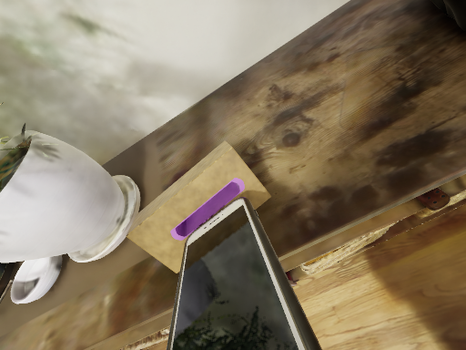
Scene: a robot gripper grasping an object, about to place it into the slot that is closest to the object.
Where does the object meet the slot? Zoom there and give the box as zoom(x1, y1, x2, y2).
zoom(130, 80, 400, 350)
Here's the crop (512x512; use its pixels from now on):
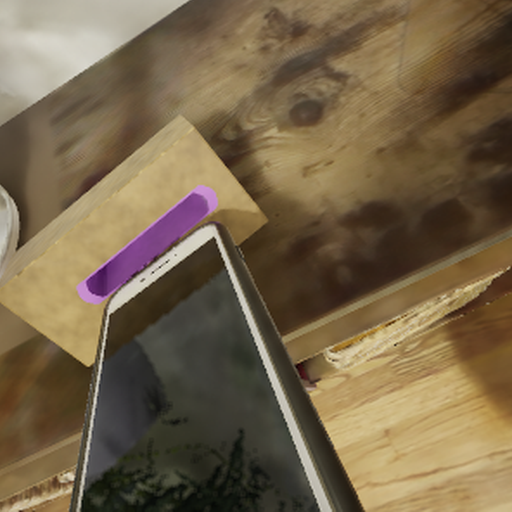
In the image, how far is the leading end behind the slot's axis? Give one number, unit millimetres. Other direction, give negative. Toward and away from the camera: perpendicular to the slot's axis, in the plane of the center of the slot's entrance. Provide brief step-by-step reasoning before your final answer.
Leading end at (164, 260), slot at (147, 246)
Gap along the axis ≈ 12.8 mm
Pushed straight in, it lands at (161, 248)
Its miss has a component of 5.0 px away from the viewer
Scale that way ≈ 1.69 px/mm
Offset = 5.0 / 1.69 = 3.0 mm
Answer: 3.0
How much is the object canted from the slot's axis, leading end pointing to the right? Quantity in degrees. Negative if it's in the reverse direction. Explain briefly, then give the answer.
Leading end at (164, 260)
50 mm back along its center line: (170, 329)
If it were straight, that would be at (181, 329)
The difference has a component of 10.7 px to the left
At about 2.74 px/mm, that's 10.7 / 2.74 = 3.9 mm
Its back end leans asin(3.9 / 50) = 4° that way, so its leading end points to the right
Answer: 4
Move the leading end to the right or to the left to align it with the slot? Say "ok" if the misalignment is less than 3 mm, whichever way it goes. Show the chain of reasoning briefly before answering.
Leading end at (164, 260), slot at (147, 246)
Gap along the axis ≈ 12.8 mm
Pushed straight in, it lands at (161, 248)
Its miss has a component of 13.1 px to the right
Scale that way ≈ 1.93 px/mm
Offset = 13.1 / 1.93 = 6.8 mm
Answer: Left
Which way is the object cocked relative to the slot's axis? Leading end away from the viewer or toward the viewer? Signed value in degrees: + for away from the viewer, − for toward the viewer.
1
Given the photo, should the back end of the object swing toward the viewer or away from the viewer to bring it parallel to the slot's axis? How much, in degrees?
Away, 1°
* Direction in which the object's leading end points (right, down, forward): [-0.12, -0.30, 0.94]
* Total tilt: 5°
